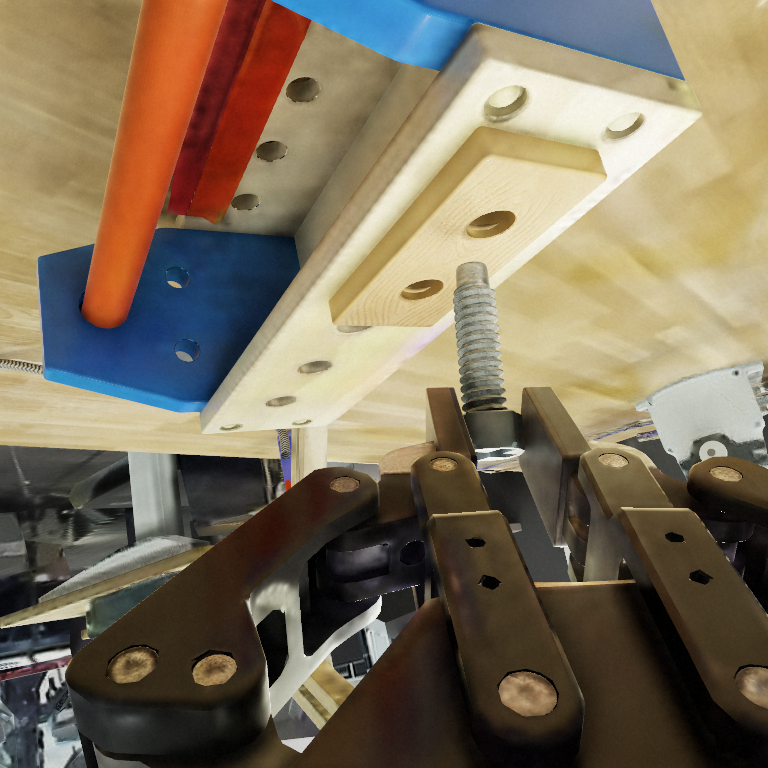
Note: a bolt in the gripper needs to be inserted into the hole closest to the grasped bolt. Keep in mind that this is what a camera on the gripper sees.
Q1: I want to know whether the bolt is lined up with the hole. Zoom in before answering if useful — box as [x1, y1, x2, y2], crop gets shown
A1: [330, 170, 580, 420]
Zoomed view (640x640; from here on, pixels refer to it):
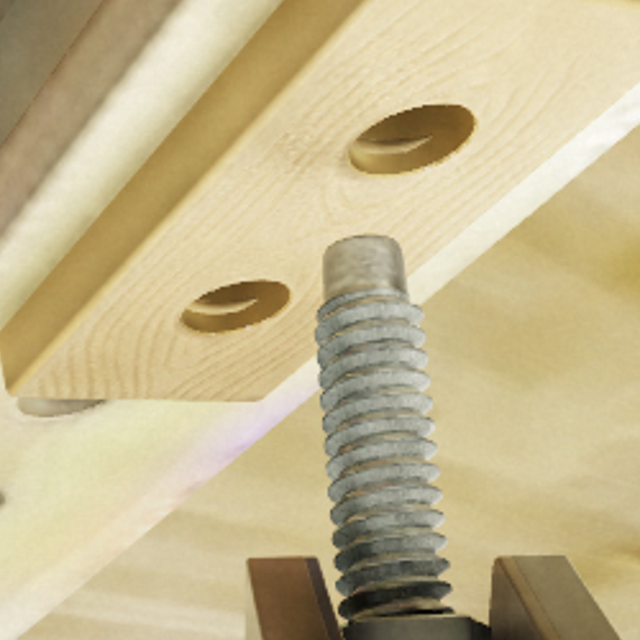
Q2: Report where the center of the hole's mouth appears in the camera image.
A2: (412, 142)
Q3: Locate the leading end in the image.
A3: (361, 248)
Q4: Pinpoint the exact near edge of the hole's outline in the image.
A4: (405, 111)
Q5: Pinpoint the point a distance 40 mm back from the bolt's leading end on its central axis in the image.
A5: (396, 620)
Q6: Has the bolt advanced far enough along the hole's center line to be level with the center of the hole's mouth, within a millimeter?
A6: No
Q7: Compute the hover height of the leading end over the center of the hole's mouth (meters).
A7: 0.0096 m
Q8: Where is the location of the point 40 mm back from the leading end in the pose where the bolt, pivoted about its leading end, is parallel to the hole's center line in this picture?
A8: (463, 607)
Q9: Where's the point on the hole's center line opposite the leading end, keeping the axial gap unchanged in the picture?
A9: (436, 221)
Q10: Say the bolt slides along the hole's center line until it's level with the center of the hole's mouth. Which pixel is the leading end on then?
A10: (339, 169)
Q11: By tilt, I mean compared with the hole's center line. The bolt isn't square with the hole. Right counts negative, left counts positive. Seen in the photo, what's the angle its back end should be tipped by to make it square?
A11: -9°
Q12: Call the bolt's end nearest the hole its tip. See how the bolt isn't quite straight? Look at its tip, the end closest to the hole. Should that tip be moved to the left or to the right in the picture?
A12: Left
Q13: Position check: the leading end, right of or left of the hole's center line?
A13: Left
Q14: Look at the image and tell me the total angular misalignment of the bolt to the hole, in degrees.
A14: 9 degrees
